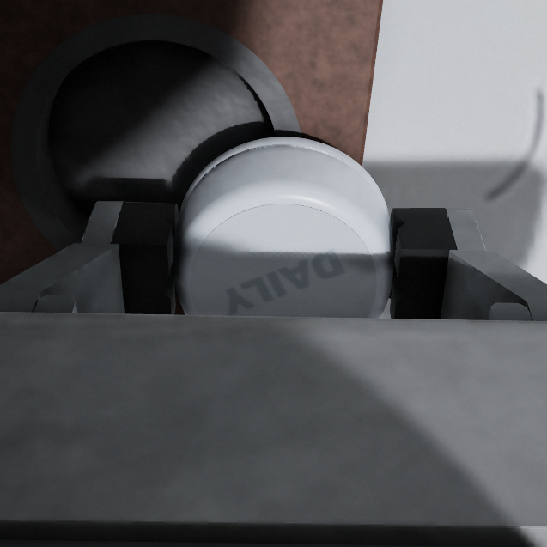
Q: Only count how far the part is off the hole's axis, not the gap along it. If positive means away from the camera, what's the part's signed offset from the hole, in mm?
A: +9.0 mm
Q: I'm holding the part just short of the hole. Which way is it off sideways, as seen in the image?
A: Right.
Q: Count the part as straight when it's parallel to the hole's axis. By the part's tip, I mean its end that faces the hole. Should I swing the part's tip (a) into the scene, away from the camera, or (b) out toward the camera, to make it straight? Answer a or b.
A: a
